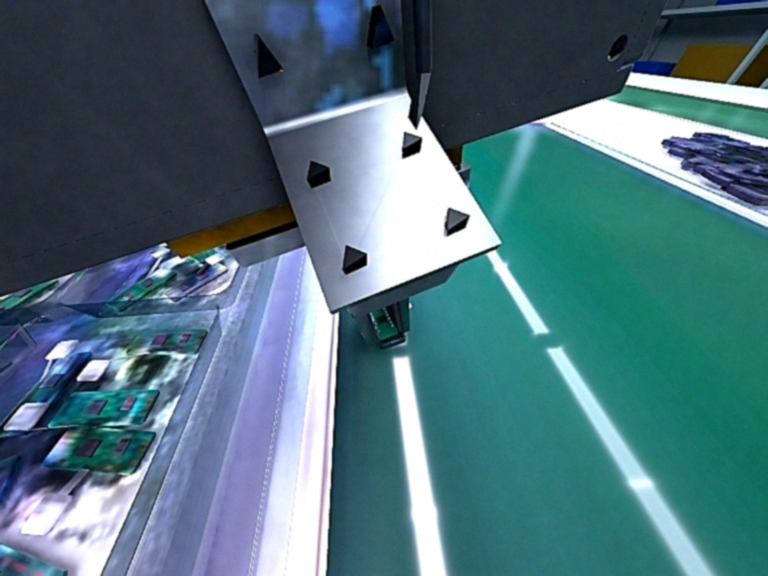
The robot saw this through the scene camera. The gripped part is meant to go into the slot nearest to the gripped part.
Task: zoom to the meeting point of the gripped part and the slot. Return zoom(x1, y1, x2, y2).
zoom(320, 280, 430, 390)
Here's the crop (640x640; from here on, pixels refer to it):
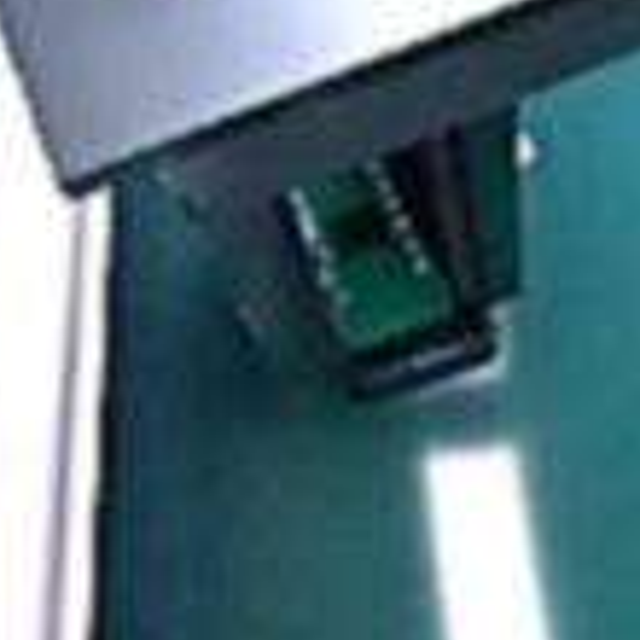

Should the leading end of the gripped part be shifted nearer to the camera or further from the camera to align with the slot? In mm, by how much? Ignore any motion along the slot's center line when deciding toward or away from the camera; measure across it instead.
3.1 mm further

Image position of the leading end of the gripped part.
(352, 217)

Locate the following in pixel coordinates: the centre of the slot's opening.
(368, 229)

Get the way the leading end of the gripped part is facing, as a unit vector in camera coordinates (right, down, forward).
[0.18, 0.69, 0.70]

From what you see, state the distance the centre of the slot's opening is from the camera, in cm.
14.6 cm

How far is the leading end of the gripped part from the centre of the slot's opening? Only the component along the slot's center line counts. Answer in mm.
5.8 mm

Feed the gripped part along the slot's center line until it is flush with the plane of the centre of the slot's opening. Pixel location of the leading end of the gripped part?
(351, 254)
